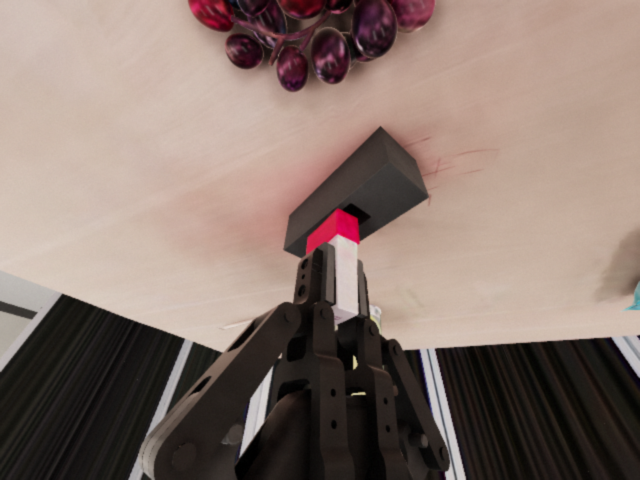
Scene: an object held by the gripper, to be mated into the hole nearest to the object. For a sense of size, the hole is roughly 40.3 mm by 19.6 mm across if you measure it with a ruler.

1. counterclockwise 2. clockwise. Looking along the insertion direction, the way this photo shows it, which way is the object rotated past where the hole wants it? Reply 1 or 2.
1
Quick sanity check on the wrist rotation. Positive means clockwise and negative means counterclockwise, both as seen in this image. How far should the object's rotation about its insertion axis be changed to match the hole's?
5.5°
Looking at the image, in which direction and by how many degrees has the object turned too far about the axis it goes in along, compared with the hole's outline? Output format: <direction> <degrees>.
counterclockwise 5.5
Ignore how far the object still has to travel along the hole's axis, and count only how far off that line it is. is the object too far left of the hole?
yes
